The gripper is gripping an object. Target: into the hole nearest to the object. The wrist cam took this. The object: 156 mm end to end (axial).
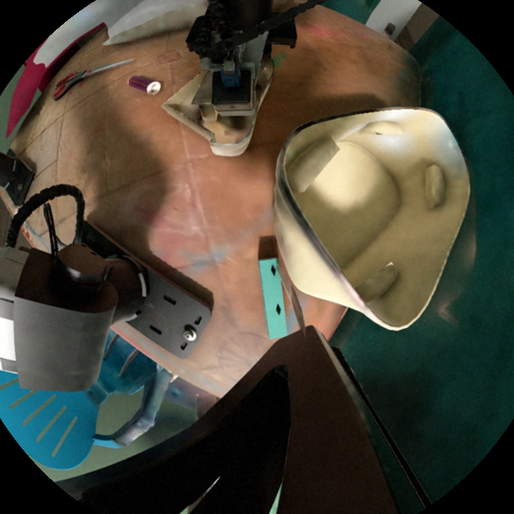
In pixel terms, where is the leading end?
[277, 267]
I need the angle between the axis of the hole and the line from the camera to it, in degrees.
8°
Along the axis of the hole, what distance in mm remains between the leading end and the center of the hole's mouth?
Can't tell exactly when looking along the axis: probably 0 to 8 mm. A look from the side would help.
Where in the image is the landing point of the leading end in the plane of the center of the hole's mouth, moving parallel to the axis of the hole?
[277, 267]
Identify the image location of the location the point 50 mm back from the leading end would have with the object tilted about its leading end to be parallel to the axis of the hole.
[288, 272]
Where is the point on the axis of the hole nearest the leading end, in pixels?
[273, 269]
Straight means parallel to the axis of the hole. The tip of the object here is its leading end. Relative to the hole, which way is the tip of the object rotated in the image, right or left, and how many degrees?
Right, 5 degrees
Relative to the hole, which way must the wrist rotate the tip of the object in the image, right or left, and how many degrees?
Left, 5 degrees
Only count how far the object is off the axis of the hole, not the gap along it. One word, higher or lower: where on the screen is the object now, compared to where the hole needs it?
higher
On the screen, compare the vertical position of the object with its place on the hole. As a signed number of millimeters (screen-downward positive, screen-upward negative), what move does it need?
+2 mm
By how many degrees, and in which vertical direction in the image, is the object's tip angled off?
4° up
